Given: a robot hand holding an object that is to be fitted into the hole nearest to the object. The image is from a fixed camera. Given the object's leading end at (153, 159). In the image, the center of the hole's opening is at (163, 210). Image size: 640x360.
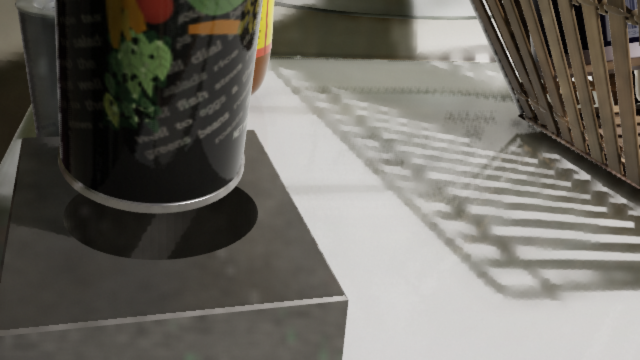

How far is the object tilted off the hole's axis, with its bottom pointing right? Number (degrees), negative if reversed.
-3
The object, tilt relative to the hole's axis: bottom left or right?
Left
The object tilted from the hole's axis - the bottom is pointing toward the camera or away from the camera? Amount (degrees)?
Away, 10°
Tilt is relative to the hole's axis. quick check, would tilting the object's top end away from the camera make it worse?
no
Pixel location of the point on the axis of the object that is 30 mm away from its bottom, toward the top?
(159, 35)
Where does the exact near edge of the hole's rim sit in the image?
(164, 259)
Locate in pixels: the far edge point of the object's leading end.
(153, 114)
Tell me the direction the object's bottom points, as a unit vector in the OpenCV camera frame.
[-0.16, 0.82, 0.55]
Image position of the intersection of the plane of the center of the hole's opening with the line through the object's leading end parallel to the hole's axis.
(154, 207)
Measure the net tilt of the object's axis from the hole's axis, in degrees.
10°
